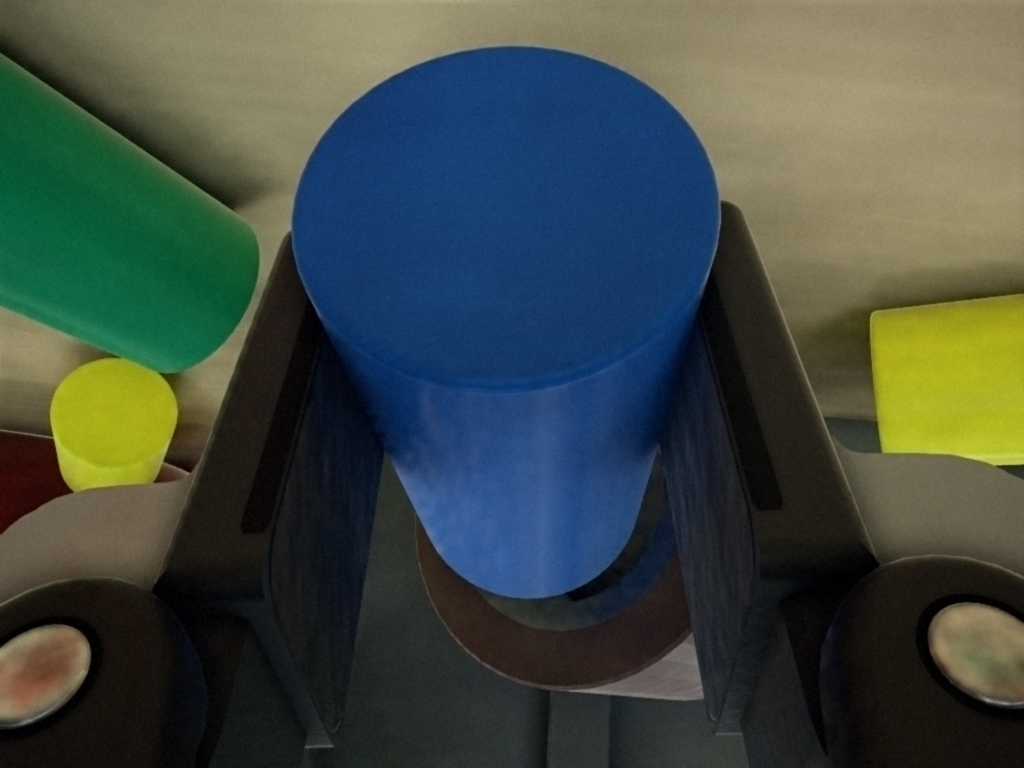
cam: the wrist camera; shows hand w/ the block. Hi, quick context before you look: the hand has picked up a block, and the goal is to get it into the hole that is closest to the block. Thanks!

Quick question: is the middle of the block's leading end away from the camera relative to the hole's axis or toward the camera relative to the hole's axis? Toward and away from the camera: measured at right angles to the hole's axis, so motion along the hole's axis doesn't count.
Toward
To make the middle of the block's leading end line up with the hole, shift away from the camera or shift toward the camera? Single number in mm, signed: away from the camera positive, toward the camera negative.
2
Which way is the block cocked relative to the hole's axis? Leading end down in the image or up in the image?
Down
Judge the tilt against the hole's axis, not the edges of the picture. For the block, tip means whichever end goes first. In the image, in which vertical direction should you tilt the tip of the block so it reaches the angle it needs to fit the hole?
Up
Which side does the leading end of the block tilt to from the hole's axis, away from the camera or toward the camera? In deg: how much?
22.7 deg away
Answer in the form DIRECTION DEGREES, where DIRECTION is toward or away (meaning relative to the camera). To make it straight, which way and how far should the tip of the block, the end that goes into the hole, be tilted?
toward 22.7
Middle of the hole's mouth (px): [562, 492]
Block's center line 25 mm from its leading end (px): [522, 411]
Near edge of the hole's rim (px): [653, 536]
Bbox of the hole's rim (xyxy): [472, 391, 664, 602]
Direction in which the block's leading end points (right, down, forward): [0.05, 0.45, 0.89]
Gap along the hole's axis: 11 mm
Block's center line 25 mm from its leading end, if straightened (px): [417, 435]
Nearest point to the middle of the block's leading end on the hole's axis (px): [524, 473]
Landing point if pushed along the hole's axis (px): [566, 507]
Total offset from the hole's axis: 2 mm
